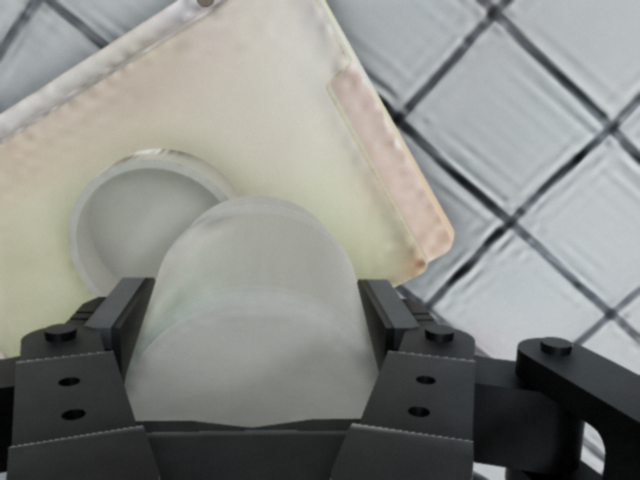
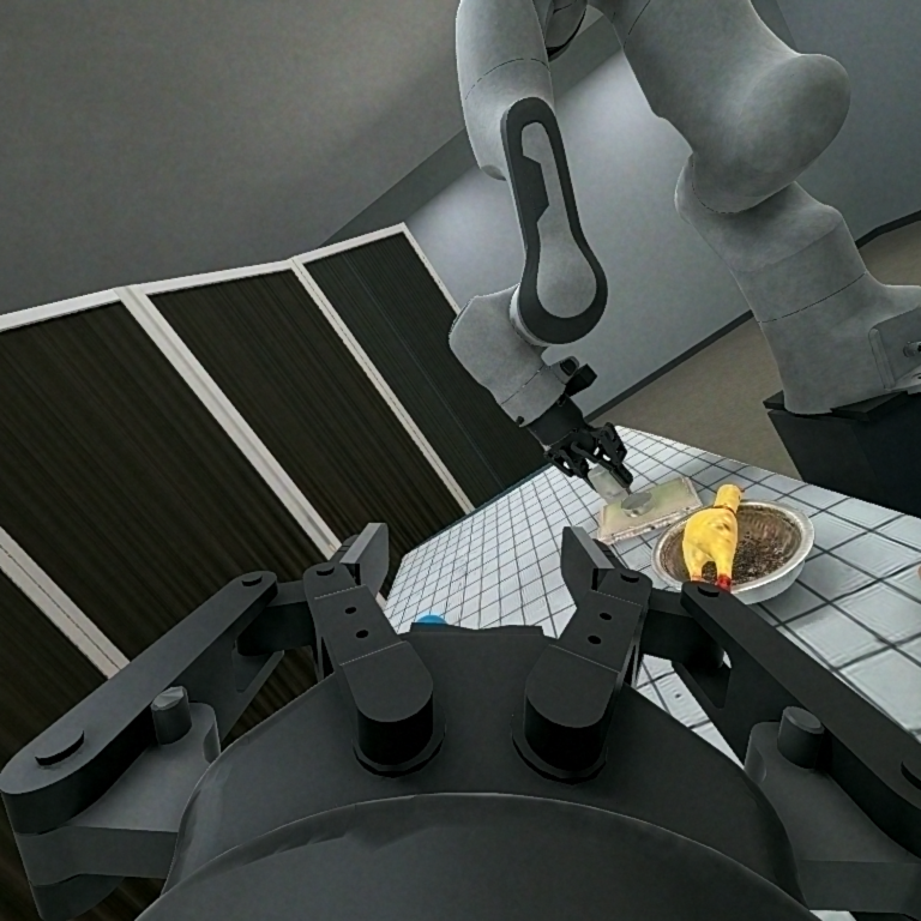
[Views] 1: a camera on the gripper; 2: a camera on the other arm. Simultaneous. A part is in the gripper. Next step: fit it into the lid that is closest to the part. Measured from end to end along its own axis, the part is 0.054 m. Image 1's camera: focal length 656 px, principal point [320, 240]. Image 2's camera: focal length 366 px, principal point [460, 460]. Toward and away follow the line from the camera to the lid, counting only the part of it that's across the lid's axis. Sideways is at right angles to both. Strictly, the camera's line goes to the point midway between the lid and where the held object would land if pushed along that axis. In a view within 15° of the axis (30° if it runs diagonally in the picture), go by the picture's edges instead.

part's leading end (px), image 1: [258, 271]
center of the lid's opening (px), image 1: [157, 246]
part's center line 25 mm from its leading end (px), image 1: [256, 324]
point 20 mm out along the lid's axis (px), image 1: [137, 277]
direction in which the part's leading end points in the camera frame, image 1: [-0.07, -0.43, 0.90]
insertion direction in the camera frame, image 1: [-0.01, -0.36, 0.93]
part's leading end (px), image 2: [618, 496]
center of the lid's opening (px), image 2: [635, 500]
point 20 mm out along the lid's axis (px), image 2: [629, 489]
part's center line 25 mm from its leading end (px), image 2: [610, 483]
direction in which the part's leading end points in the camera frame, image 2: [0.54, 0.84, 0.05]
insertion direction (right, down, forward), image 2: [0.57, 0.81, 0.15]
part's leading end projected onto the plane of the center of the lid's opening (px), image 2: [621, 500]
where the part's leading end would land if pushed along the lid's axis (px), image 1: [260, 260]
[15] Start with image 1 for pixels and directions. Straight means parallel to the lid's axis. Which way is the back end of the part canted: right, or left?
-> It's canted right.
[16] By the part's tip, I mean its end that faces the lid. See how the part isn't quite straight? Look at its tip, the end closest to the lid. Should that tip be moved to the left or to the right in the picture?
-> Right
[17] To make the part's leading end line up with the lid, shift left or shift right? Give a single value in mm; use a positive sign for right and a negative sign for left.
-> -26.6
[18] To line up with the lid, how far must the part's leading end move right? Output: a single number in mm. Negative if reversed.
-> -26.6
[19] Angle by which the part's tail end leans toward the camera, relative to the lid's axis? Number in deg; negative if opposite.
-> -3
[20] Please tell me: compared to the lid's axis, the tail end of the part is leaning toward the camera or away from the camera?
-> away
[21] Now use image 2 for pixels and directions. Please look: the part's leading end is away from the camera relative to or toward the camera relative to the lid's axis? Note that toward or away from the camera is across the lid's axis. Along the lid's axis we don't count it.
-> away
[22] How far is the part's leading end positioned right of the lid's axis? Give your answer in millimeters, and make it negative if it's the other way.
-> -17.5
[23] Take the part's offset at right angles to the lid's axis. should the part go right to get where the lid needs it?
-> yes
